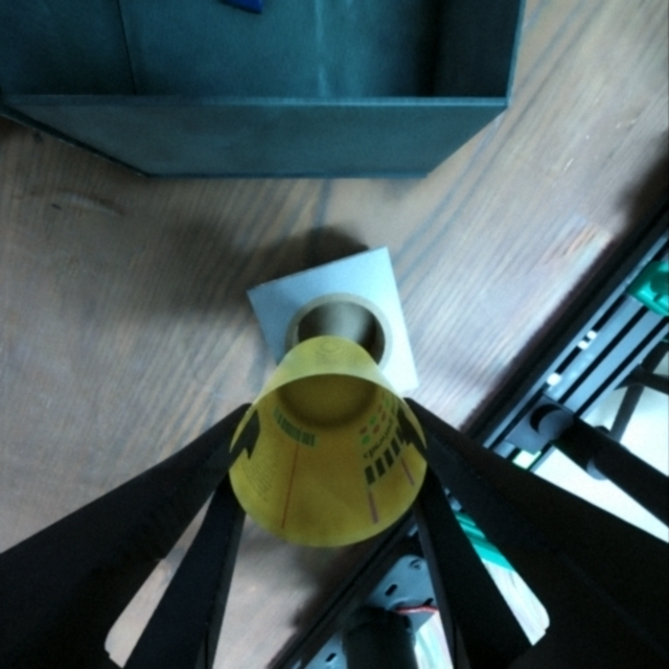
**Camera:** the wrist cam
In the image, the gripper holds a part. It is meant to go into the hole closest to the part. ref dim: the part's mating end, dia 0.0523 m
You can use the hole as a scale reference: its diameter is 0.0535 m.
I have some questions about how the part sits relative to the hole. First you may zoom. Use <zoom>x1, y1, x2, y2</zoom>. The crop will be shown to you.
<zoom>210, 220, 570, 580</zoom>
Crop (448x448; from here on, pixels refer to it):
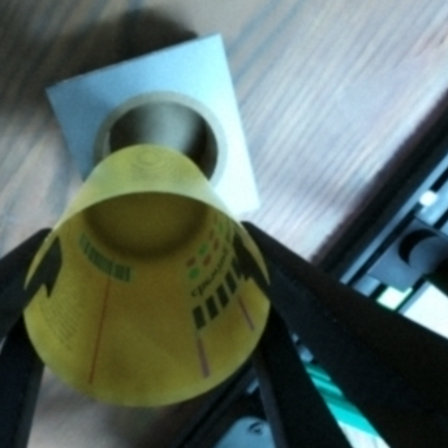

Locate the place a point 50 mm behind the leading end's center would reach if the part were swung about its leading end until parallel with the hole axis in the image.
[146, 289]

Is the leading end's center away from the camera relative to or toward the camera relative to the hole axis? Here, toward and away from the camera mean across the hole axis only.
away

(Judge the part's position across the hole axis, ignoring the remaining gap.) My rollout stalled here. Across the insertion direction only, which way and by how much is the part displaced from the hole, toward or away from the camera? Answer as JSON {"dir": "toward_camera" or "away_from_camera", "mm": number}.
{"dir": "away_from_camera", "mm": 12.6}

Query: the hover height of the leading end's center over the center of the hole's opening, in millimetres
19.6 mm

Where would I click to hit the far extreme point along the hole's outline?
[163, 208]

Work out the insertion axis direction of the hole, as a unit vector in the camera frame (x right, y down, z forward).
[-0.03, -0.28, 0.96]

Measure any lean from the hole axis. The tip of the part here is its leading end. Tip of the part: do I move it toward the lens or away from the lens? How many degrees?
Toward the lens, 6.4°

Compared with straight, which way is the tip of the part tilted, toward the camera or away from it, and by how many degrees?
Away from the camera, 6.4°

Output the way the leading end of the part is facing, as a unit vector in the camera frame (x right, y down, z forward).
[-0.04, -0.17, 0.98]

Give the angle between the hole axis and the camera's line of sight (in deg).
19.0°

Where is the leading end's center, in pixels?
[145, 201]

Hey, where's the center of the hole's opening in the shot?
[160, 156]

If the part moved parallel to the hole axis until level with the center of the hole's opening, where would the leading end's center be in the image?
[145, 182]

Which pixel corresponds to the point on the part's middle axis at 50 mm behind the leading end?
[147, 270]

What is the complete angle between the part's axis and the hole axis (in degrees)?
6.4°
